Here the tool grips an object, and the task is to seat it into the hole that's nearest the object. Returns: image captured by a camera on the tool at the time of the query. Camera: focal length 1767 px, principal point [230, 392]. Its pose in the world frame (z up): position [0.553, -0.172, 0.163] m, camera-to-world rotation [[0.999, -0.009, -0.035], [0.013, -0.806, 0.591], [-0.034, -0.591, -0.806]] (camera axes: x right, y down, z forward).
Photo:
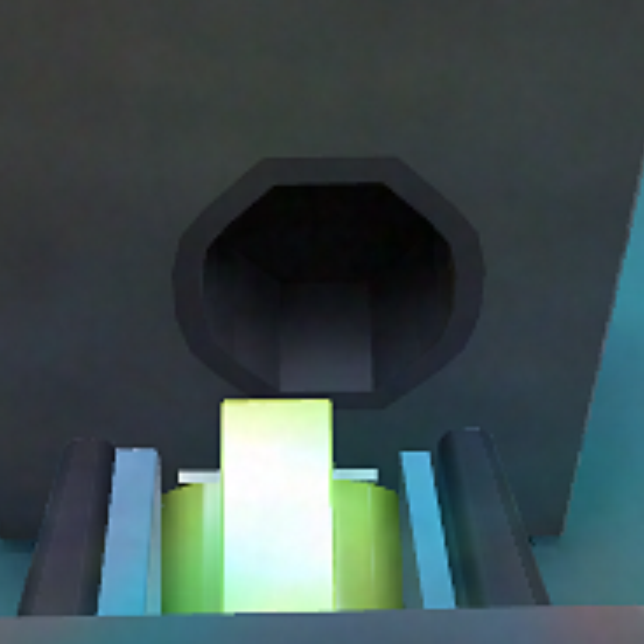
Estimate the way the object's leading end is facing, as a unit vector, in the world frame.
[-0.01, 0.98, 0.20]
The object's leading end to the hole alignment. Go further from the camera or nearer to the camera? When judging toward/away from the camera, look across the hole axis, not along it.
Further
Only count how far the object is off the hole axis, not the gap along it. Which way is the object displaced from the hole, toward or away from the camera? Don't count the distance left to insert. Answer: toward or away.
toward
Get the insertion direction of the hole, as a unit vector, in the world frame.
[0.00, 1.00, 0.00]
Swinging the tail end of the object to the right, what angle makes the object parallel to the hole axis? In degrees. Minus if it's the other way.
0
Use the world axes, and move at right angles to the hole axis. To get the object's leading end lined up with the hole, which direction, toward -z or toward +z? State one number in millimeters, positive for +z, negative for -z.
-6.2
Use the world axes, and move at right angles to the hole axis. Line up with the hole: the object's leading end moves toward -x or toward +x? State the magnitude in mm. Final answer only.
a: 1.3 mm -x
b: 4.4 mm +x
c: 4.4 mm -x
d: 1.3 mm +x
b
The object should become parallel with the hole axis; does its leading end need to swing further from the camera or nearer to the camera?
Further
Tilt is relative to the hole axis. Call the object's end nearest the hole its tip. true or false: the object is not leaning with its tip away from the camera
true
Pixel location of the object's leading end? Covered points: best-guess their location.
[278, 463]
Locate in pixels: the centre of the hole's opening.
[327, 295]
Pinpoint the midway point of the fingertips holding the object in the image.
[279, 561]
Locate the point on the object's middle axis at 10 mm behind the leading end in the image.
[279, 584]
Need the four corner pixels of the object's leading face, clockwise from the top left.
[220, 397], [331, 395], [327, 519], [233, 520]
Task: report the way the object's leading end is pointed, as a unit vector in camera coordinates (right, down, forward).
[0.00, -0.91, 0.42]
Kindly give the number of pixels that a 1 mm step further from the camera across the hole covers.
7.2
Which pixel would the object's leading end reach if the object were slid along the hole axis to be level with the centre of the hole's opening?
[277, 249]
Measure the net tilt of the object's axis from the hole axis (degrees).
12
